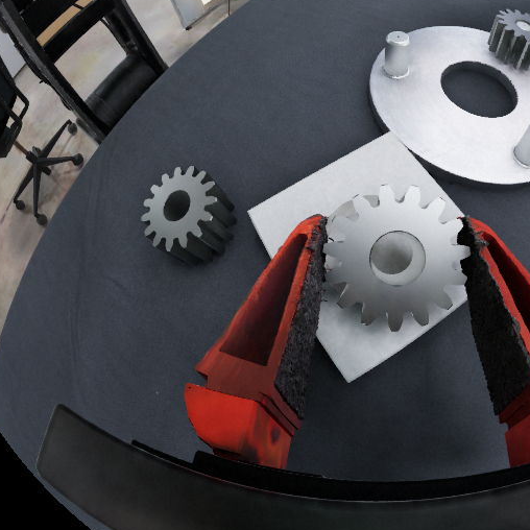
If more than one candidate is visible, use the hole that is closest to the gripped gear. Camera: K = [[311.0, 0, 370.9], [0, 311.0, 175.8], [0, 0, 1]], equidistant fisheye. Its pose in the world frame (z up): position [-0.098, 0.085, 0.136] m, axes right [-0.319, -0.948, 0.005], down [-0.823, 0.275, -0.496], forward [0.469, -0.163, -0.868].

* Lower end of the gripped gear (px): (391, 253)
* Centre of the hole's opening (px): (375, 247)
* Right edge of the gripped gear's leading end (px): (449, 260)

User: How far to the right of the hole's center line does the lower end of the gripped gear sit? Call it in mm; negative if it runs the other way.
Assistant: 6.3

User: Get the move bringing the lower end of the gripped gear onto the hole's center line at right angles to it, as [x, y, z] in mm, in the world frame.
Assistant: [6.2, 3.9, 0.0]
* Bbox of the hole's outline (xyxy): [317, 195, 433, 305]

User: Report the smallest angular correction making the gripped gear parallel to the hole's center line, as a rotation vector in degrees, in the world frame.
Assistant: [6, 18, 0]

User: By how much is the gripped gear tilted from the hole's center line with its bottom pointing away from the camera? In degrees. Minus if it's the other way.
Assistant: 19
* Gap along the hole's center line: 7.4 mm
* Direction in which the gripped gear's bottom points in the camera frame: [0.00, 0.19, 0.98]
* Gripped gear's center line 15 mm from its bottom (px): (395, 256)
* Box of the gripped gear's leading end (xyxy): [332, 195, 449, 310]

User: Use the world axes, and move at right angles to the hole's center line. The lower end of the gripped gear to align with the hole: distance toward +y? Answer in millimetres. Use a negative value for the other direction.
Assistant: 3.9

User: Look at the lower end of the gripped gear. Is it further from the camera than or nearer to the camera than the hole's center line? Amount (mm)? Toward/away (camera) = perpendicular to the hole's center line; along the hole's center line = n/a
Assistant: Nearer, 3.7 mm

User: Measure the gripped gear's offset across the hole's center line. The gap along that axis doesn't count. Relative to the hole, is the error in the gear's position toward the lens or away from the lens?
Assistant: Toward the lens

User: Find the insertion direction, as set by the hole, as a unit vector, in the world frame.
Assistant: [0.00, 0.00, -1.00]
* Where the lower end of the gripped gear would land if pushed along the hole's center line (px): (390, 258)
